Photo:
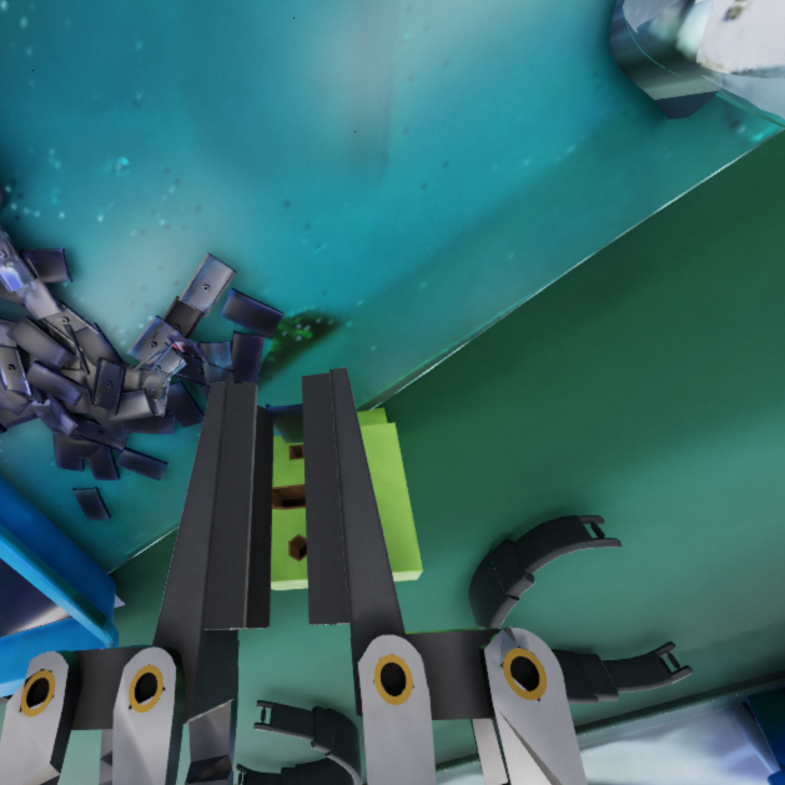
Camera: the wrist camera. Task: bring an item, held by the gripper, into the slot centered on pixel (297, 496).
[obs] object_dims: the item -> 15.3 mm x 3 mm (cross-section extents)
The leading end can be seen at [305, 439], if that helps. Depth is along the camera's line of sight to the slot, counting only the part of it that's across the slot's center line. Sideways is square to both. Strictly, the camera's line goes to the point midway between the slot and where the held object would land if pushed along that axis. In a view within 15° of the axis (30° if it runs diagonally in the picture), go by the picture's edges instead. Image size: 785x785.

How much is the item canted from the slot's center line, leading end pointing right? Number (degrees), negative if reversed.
0

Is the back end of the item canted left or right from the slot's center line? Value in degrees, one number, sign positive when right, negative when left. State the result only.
0

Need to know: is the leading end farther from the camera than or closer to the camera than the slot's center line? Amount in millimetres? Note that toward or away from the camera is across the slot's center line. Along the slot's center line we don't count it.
Farther, 10.5 mm

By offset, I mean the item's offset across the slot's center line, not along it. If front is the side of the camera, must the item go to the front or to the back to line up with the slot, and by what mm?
To the front, 10.5 mm.

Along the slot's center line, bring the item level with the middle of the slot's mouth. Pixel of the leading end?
[312, 453]

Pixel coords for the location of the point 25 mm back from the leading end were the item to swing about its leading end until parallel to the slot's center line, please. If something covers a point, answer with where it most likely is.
[291, 409]

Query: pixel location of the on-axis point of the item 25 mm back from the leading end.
[292, 409]

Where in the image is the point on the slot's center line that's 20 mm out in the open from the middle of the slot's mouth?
[285, 480]

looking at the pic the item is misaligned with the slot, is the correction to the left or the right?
to the left

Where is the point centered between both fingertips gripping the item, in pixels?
[286, 403]

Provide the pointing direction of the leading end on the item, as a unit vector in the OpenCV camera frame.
[0.15, 0.58, 0.80]

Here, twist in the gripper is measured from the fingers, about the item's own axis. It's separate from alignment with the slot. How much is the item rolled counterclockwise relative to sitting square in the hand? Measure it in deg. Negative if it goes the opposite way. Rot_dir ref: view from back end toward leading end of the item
0
